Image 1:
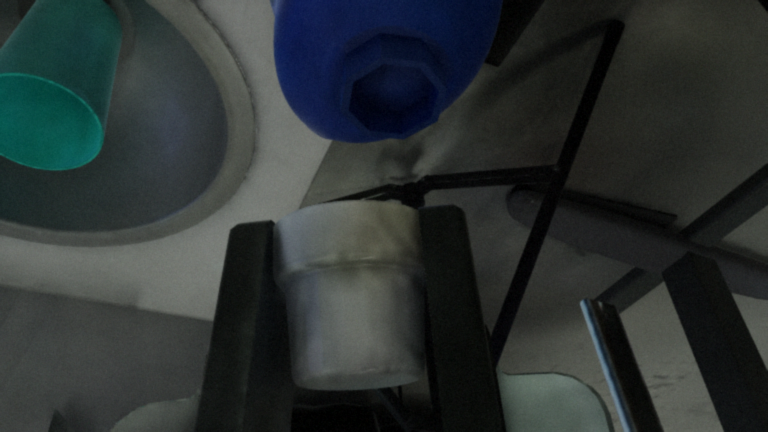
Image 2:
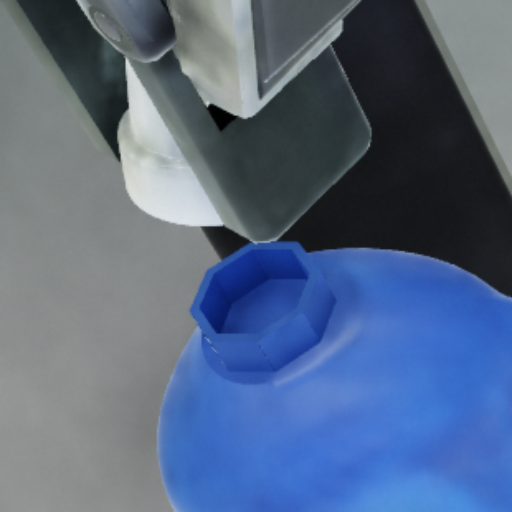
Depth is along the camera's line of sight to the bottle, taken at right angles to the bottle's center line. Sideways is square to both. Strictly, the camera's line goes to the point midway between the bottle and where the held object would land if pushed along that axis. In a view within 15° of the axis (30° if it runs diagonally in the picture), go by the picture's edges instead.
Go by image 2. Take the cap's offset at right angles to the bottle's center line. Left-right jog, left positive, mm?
4.3 mm
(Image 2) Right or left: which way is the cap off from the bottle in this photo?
It's off to the right.
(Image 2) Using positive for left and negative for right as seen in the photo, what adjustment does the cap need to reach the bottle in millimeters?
+4.3 mm
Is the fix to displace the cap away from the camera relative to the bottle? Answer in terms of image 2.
Yes
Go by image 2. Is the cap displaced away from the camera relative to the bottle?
No
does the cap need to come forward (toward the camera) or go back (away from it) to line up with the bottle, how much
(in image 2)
back, 7.4 mm
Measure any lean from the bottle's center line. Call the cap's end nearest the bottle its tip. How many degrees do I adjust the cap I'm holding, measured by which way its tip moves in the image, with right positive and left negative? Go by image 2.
19.6°
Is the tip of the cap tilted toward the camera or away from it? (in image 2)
toward
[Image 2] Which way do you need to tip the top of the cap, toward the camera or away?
toward
